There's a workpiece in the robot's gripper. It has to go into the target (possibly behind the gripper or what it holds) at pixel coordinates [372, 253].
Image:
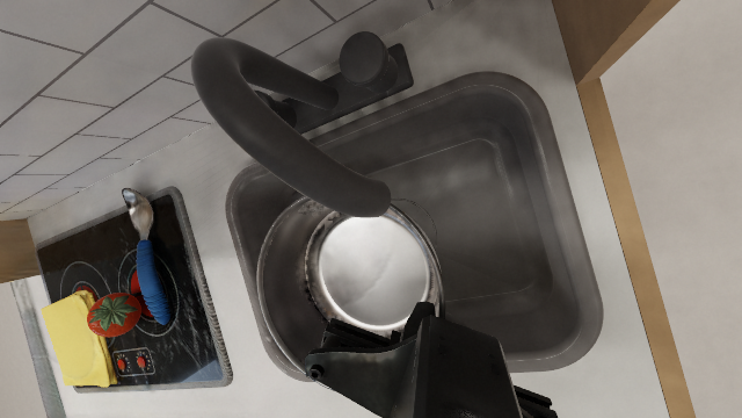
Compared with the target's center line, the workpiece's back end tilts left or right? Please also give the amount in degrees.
0°
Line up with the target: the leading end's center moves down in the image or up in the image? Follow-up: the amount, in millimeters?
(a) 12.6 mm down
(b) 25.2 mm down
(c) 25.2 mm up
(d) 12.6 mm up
d
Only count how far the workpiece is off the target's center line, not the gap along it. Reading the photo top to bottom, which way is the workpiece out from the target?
Toward the bottom
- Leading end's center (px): (370, 271)
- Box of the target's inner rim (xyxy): [223, 69, 597, 374]
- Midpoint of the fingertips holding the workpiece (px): (435, 319)
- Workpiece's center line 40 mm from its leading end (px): (344, 290)
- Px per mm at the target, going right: 1.4
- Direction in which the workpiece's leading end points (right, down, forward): [0.37, -0.10, 0.92]
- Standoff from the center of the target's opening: 0.3 mm
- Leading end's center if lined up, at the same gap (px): (372, 253)
